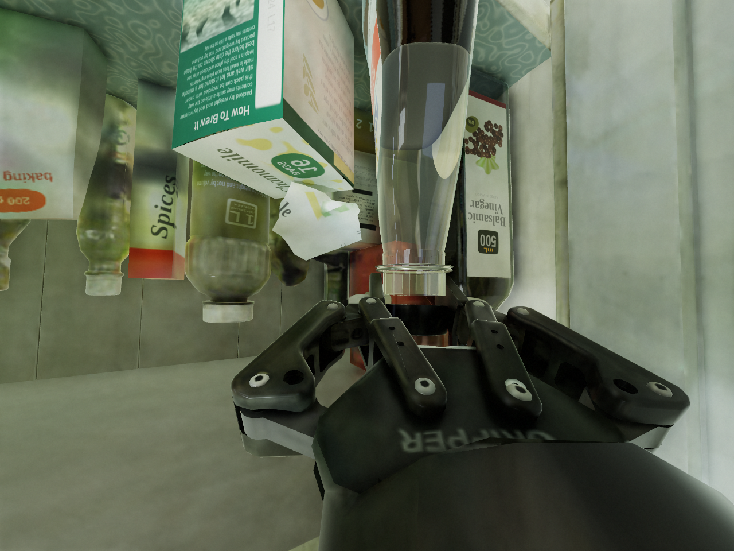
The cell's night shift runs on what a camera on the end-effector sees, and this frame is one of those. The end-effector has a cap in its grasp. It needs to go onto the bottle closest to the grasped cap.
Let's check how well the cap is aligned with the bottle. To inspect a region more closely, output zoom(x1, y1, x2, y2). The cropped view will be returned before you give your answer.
zoom(350, 280, 450, 380)
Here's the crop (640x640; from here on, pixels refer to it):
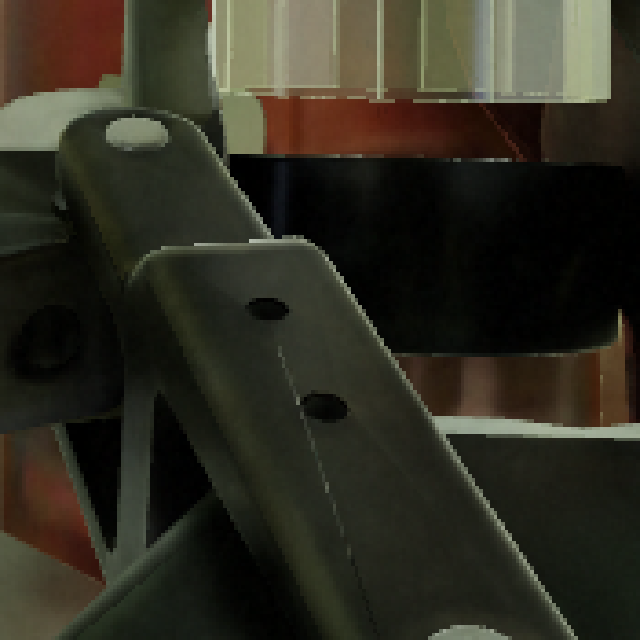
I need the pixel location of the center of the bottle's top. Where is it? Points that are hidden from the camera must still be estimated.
(402, 94)
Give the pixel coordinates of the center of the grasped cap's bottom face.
(397, 159)
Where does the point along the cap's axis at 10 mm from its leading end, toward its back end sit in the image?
(396, 268)
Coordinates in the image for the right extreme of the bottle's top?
(604, 99)
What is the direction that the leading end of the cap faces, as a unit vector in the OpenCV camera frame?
[0.03, -0.99, 0.12]
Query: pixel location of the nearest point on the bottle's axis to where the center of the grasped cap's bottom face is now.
(401, 165)
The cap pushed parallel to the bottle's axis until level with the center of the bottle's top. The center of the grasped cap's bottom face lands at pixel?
(398, 91)
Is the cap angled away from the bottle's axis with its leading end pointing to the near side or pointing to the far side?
Far side
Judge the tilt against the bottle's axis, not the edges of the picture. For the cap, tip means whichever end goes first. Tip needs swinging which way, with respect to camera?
Toward the camera.
